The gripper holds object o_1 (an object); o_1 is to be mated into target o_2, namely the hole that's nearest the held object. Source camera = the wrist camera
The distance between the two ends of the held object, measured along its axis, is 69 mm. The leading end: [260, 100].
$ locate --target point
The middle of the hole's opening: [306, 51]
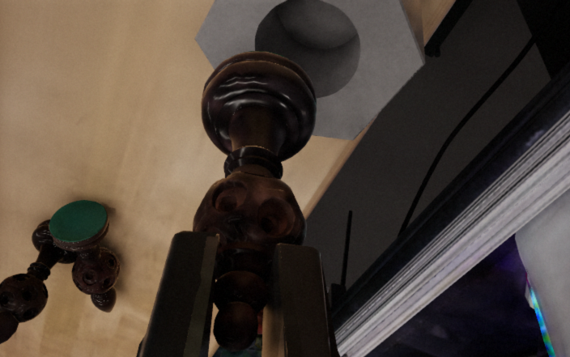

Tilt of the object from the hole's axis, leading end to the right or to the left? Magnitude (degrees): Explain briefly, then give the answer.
Leading end at [260, 100]
50 mm back along its center line: [245, 251]
If it were straight, that would be at [202, 243]
The difference has a component of 43.0 px to the right
At about 5.59 px/mm, that's 43.0 / 5.59 = 7.7 mm
Its back end leans asin(7.7 / 50) = 9° that way, so its leading end points to the left
Answer: 9 deg left
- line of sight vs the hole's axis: 26 deg
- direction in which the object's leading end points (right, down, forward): [0.02, -0.68, 0.73]
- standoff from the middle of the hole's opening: 30.9 mm
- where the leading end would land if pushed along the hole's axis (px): [281, 47]
